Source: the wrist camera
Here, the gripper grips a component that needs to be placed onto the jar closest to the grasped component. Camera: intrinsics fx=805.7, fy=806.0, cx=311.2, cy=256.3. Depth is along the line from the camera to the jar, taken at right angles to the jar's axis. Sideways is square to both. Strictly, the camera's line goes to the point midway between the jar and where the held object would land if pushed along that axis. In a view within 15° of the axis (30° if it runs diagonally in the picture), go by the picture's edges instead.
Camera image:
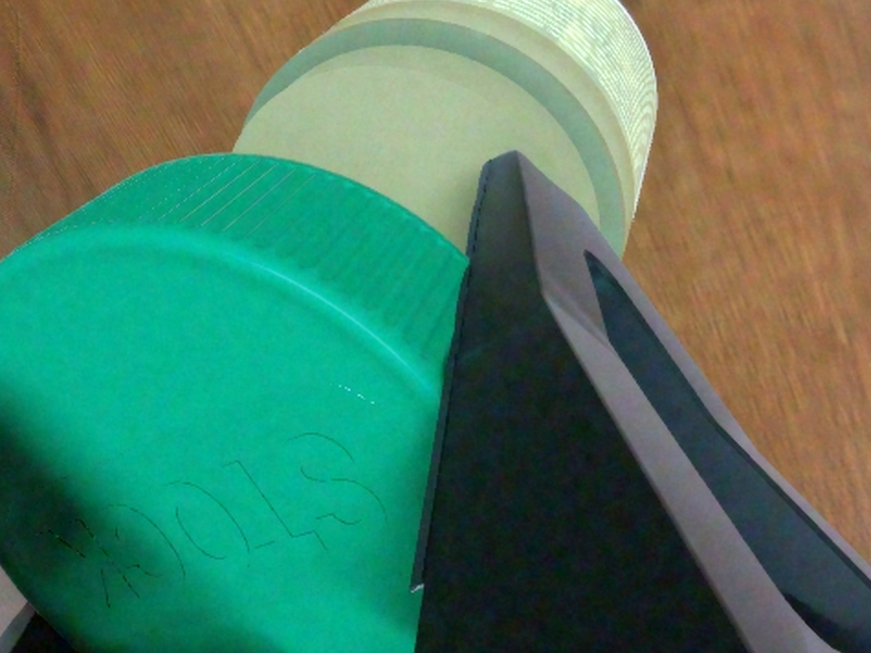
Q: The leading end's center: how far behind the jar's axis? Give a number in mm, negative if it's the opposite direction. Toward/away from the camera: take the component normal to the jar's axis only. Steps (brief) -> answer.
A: Leading end at (274, 418), jar at (389, 253)
Gap along the axis ≈ 37.3 mm
Pushed straight on, it lands at (380, 265)
Its miss has a component of 14.7 px away from the viewer
Scale that way ≈ 5.14 px/mm
Offset = 14.7 / 5.14 = 2.9 mm
So: 2.9

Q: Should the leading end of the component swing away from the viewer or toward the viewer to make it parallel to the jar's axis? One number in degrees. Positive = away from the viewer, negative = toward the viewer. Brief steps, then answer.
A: If it were straight, the component would be seen about 50° from end-on
It's seen about 43° from end-on
Its rear end leans 50 - 43 = 7° toward the viewer, so its leading end points away from the viewer
So: -7
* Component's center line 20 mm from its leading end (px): (194, 531)
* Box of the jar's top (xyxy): [221, 66, 590, 406]
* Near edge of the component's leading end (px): (417, 212)
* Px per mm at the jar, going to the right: 6.5
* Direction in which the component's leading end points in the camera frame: [0.37, -0.40, 0.84]
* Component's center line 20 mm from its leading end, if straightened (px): (187, 543)
